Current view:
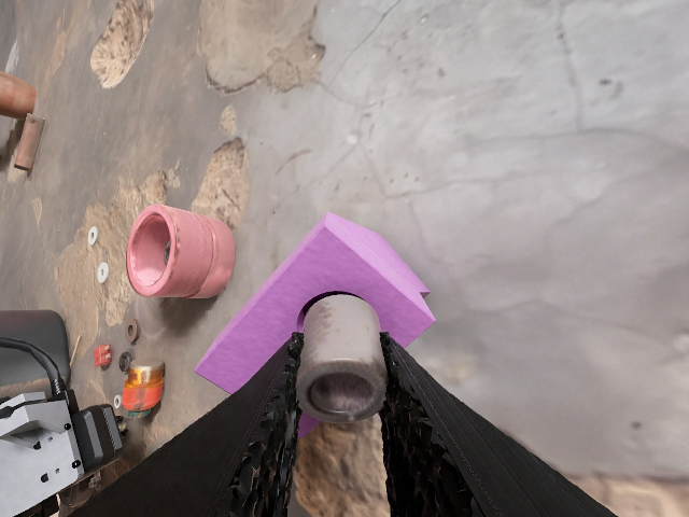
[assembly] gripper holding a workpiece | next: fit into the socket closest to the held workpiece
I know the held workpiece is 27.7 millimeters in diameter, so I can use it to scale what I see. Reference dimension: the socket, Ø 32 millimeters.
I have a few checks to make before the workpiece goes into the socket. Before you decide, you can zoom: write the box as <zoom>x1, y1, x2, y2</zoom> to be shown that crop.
<zoom>250, 220, 460, 430</zoom>
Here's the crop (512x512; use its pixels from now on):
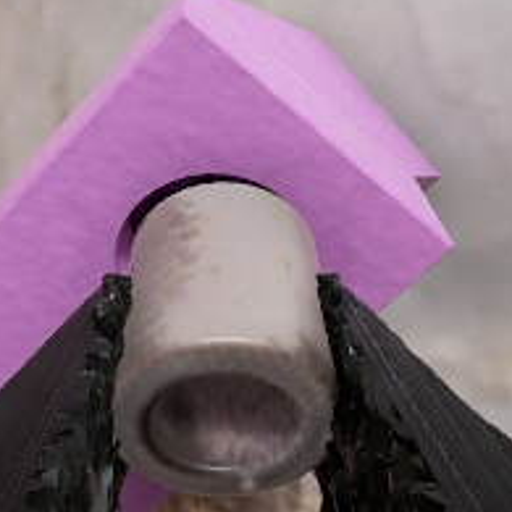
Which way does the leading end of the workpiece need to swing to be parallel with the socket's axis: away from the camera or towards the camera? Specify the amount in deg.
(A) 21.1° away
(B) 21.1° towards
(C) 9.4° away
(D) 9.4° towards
C
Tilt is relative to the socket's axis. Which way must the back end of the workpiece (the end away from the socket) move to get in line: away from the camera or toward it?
Toward it
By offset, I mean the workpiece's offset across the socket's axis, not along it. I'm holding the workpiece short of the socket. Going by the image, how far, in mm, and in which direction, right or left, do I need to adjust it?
1.6 mm, left
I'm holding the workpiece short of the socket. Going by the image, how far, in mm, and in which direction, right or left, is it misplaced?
1.6 mm, right
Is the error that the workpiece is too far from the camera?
No
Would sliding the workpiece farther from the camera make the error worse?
No
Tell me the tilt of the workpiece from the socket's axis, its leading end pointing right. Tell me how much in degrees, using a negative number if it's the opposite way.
0.1
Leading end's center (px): [223, 254]
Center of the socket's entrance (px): [213, 263]
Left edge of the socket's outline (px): [114, 263]
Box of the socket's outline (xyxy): [114, 173, 311, 344]
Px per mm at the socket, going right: 6.2
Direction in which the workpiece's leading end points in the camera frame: [-0.01, -0.48, 0.88]
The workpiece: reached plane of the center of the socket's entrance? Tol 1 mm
No
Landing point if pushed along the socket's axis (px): [223, 234]
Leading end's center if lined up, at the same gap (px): [212, 284]
